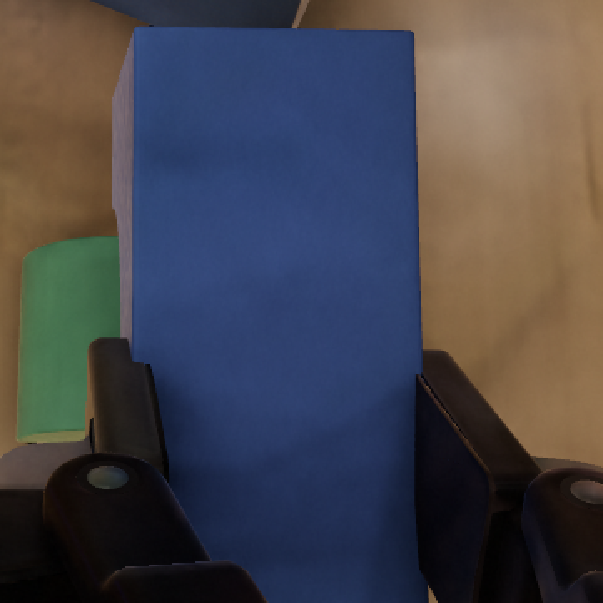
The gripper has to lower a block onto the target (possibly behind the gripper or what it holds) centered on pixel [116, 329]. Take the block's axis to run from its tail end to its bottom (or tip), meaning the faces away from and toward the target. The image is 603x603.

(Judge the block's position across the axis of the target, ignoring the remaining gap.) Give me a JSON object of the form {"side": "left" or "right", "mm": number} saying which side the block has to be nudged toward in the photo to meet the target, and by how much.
{"side": "left", "mm": 16.7}
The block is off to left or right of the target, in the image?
Right
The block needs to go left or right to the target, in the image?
Left
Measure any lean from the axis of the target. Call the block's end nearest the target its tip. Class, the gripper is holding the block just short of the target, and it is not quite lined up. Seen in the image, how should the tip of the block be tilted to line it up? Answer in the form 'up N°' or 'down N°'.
down 10.5°
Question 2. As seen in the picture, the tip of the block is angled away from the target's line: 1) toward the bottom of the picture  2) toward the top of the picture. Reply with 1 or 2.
2
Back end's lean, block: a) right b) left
a
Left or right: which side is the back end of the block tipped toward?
Right
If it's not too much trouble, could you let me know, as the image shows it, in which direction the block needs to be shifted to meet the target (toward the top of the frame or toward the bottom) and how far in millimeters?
Toward the top of the frame, 6.6 mm
